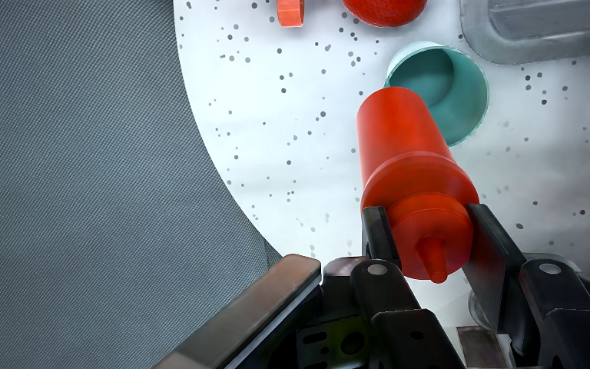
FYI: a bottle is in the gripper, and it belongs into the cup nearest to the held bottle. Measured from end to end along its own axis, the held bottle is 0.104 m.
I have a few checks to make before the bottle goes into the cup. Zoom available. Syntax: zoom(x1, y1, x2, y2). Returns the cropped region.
zoom(190, 0, 520, 330)
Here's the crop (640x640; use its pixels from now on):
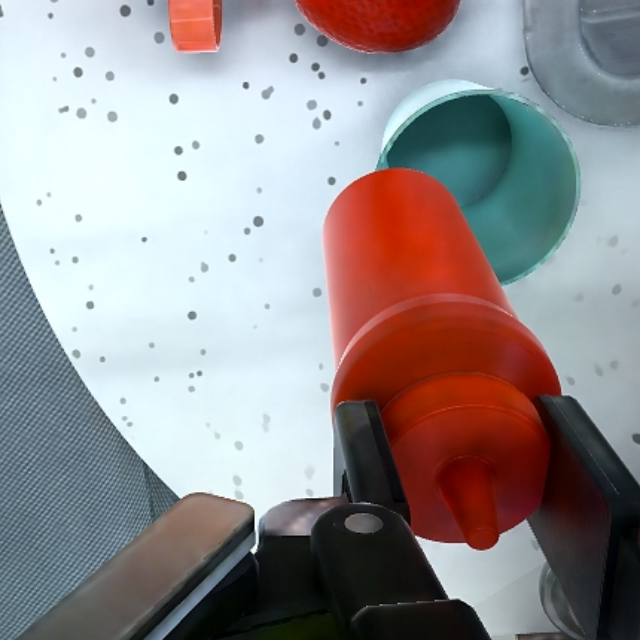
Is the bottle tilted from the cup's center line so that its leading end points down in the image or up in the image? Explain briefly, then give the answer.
Leading end at (390, 231)
50 mm back along its center line: (424, 344)
If it were straight, that would be at (404, 299)
The difference has a component of 45.9 px down in the image
At about 5.21 px/mm, that's 45.9 / 5.21 = 8.8 mm
Its back end leans asin(8.8 / 50) = 10° that way, so its leading end points up in the image
=> Up
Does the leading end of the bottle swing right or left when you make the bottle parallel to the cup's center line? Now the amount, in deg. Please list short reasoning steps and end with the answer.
Leading end at (390, 231)
50 mm back along its center line: (424, 344)
If it were straight, that would be at (404, 299)
The difference has a component of 24.4 px right
At about 5.57 px/mm, that's 24.4 / 5.57 = 4.4 mm
Its back end leans asin(4.4 / 50) = 5° that way, so its leading end points left
=> Right, 5 degrees
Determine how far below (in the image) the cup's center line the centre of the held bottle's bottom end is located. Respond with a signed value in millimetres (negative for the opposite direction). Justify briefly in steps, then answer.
Leading end at (390, 231), cup at (475, 194)
Gap along the axis ≈ 17.4 mm
Pushed straight in, it lands at (387, 213)
Its miss has a component of 21.6 px down in the image
Scale that way ≈ 4.16 px/mm
Offset = 21.6 / 4.16 = 5.2 mm
=> +5.2
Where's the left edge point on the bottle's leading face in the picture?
(321, 231)
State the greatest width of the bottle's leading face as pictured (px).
141 px
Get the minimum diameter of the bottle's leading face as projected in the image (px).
124 px
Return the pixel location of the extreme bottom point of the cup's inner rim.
(466, 287)
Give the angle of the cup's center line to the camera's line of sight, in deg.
14 degrees
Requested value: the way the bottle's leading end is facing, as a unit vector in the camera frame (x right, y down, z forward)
[0.03, -0.52, 0.86]
